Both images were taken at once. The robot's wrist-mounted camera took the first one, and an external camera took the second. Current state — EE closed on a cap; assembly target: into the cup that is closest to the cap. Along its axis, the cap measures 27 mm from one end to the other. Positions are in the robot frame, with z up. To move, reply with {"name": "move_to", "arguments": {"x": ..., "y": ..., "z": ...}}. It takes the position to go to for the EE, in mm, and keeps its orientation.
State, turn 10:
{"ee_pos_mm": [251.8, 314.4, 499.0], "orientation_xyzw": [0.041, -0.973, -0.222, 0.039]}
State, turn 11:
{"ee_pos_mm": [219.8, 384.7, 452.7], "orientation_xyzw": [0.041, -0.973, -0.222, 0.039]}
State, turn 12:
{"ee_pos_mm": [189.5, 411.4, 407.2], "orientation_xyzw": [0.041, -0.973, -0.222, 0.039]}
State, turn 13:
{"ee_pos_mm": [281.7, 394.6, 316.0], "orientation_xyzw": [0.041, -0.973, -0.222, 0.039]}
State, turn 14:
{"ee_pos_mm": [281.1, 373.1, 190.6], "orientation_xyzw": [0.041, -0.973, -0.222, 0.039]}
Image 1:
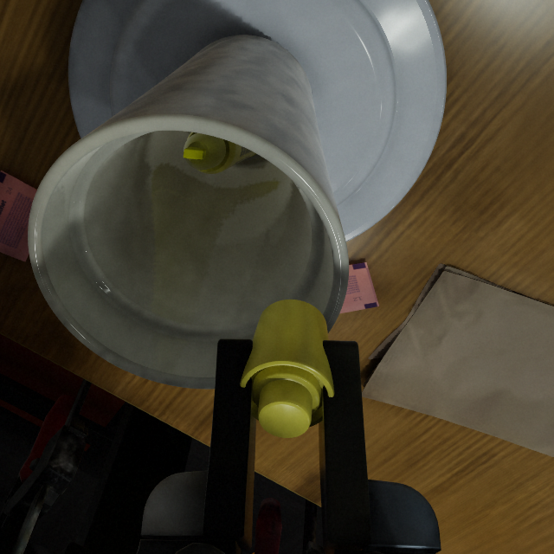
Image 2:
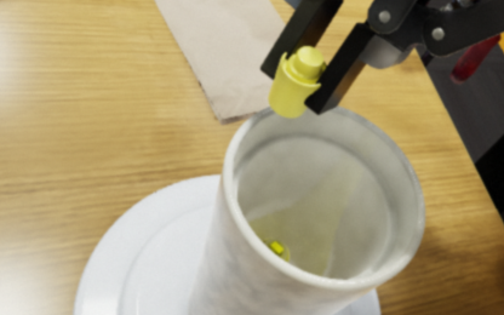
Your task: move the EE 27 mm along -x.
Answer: {"name": "move_to", "arguments": {"x": 254.1, "y": 373.1, "z": 190.6}}
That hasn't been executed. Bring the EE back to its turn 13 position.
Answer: {"name": "move_to", "arguments": {"x": 281.7, "y": 394.6, "z": 316.0}}
